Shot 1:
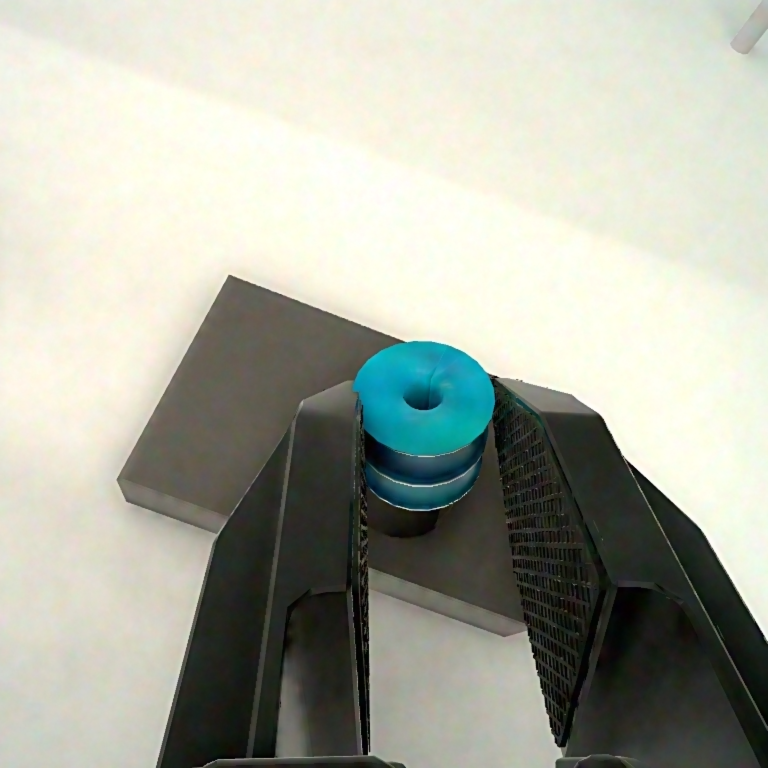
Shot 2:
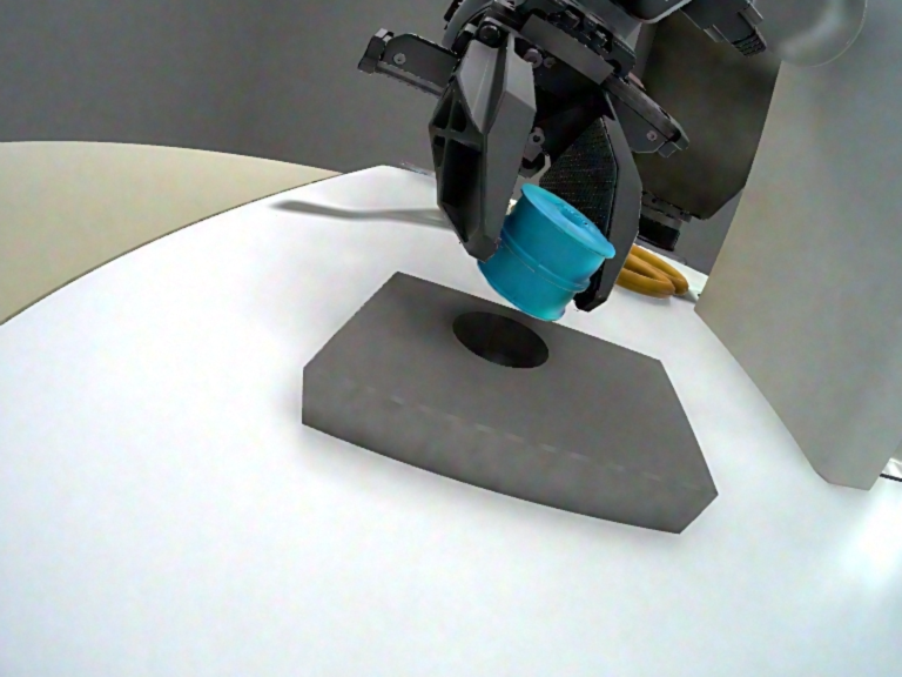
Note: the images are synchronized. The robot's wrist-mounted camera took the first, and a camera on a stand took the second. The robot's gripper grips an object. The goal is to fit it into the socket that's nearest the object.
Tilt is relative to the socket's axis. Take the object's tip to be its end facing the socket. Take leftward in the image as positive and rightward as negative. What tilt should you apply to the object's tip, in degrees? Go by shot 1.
12.5°
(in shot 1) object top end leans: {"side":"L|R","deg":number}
{"side":"L","deg":12.5}
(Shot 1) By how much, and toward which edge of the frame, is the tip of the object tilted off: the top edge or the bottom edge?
10.9° toward the bottom edge
